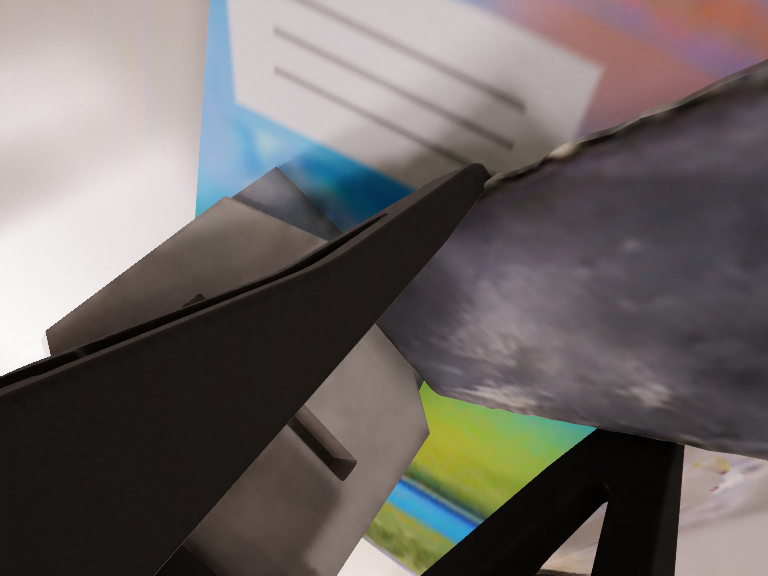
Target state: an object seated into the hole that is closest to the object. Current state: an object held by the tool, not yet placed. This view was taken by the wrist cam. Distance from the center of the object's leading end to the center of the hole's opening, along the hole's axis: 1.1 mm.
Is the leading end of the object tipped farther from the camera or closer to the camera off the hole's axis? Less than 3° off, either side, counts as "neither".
farther
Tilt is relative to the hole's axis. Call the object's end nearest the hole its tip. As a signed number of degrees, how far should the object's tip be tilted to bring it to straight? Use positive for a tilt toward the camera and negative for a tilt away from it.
+8°
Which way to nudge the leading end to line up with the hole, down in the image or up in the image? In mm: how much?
10.6 mm down
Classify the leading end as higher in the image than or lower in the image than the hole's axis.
higher
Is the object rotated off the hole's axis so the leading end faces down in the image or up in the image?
up
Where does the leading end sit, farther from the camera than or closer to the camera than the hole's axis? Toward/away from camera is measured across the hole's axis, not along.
farther
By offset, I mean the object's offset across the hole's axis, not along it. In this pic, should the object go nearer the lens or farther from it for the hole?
Nearer
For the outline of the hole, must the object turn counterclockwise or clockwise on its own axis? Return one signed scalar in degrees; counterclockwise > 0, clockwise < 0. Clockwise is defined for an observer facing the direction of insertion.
-1
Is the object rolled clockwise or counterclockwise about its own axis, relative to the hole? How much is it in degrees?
1° counterclockwise
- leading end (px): [382, 328]
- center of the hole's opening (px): [274, 391]
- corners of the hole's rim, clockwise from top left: [177, 310], [199, 291], [358, 462], [342, 483]
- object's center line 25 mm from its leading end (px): [432, 325]
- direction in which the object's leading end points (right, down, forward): [-0.47, 0.09, 0.88]
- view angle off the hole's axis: 23°
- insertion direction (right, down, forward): [-0.56, 0.19, 0.80]
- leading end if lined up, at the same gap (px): [276, 391]
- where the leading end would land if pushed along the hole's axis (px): [379, 329]
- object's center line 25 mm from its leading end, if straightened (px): [442, 314]
